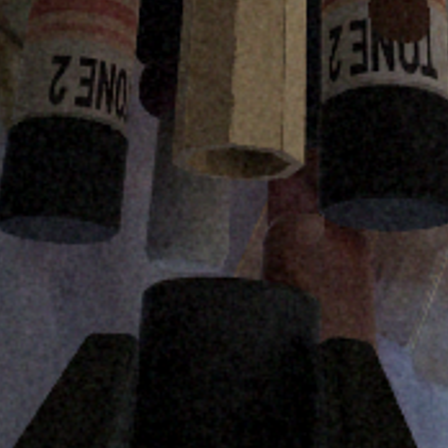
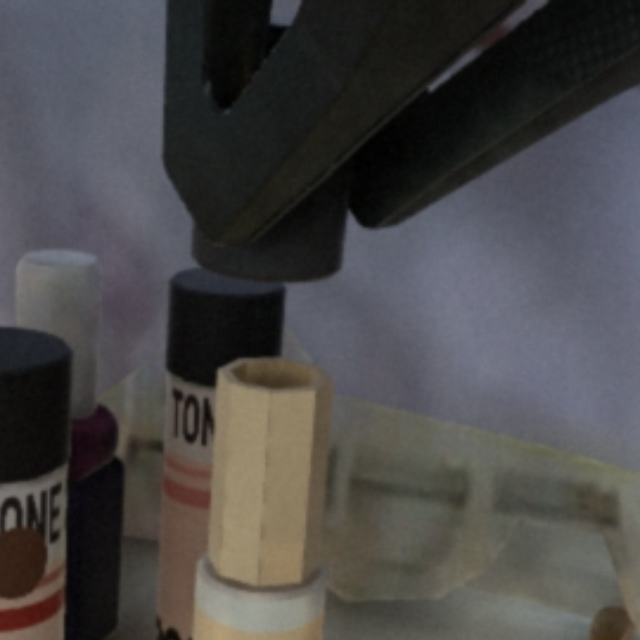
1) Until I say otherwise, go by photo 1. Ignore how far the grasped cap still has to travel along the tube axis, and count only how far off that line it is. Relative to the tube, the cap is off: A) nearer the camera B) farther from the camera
B
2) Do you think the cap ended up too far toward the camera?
No
